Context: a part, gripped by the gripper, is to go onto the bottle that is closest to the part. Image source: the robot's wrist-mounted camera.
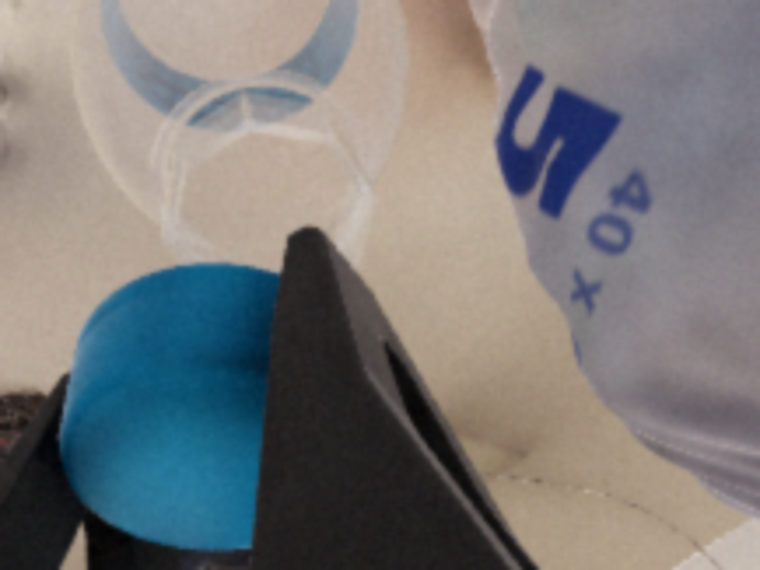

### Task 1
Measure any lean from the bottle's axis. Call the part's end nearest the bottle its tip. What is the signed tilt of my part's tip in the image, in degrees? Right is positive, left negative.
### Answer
4°

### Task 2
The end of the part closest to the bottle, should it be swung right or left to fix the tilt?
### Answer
It should be swung left.

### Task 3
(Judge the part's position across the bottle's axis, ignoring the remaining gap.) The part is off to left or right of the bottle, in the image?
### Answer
Left

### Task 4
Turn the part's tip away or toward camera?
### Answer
away

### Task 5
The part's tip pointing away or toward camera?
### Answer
toward

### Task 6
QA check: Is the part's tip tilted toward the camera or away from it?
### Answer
The tip is tilted 11° toward the camera.

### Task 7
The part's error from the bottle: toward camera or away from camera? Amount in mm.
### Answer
Away from camera, 11.9 mm.

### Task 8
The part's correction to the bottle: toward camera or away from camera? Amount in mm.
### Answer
Toward camera, 11.9 mm.
